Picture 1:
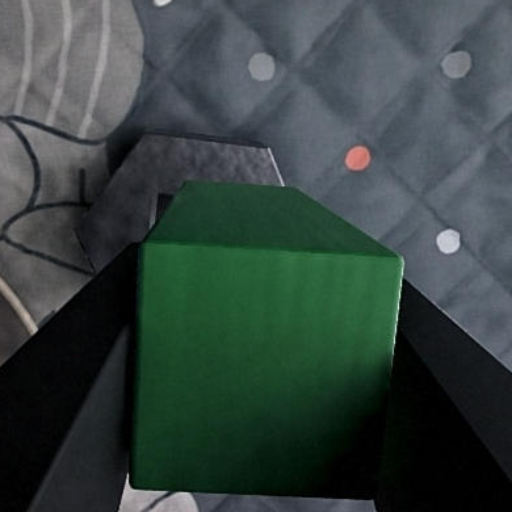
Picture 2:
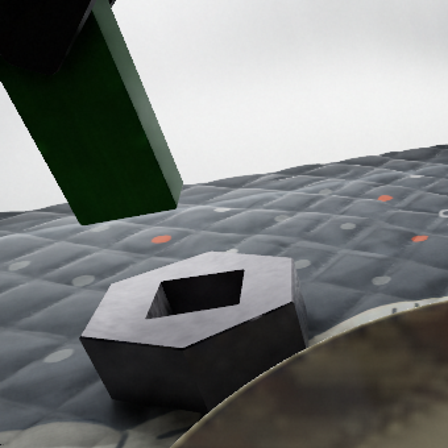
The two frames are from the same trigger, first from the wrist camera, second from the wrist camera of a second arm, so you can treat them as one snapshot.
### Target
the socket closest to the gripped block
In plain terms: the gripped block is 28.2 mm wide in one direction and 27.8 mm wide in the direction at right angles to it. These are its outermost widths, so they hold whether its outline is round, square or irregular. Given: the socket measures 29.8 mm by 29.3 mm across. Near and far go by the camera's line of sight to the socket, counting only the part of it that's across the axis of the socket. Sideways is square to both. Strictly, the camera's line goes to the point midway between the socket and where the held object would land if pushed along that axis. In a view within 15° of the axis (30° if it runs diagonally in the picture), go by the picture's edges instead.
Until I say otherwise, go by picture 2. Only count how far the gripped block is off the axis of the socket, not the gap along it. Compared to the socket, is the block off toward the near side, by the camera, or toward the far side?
Toward the far side, 13.0 mm.
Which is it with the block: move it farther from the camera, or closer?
Move it closer to the camera, 13.0 mm.
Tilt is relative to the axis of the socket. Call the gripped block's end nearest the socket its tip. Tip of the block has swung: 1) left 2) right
2
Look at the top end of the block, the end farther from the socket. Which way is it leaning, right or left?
Left
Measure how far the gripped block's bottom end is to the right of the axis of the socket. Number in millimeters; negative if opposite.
-8.0
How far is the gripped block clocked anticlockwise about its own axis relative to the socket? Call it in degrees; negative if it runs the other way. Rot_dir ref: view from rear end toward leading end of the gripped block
3.5
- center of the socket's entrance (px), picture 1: (194, 243)
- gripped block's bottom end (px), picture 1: (237, 239)
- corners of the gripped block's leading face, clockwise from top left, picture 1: (184, 179), (297, 186), (288, 297), (178, 291)
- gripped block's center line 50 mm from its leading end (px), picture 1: (251, 315)
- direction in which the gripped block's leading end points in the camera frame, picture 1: [-0.02, -0.13, 0.99]
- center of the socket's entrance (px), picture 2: (198, 292)
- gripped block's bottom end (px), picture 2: (136, 203)
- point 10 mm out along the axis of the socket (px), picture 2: (189, 267)
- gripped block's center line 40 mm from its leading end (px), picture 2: (76, 78)
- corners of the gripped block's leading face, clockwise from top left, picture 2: (98, 198), (184, 183), (177, 209), (80, 227)
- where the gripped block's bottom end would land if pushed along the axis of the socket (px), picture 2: (169, 284)
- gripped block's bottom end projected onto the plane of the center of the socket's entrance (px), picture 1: (231, 212)
